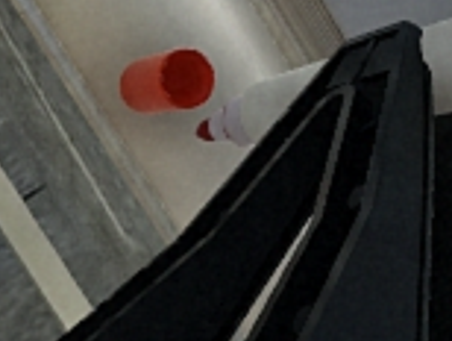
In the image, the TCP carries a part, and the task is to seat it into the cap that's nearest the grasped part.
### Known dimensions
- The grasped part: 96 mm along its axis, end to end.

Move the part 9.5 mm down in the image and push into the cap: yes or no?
No. That move goes the wrong way. Tilt the part's tail end 6 degrees down in the image and 11 degrees towards the camera, pivoting on its leading end. Move the part 9.5 mm up in the image. Then push it straight in.
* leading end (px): [198, 133]
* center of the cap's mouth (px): [186, 78]
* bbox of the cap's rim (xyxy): [162, 52, 210, 104]
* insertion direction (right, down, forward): [-0.41, 0.13, 0.90]
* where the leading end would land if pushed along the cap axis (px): [196, 133]
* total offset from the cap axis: 9.5 mm
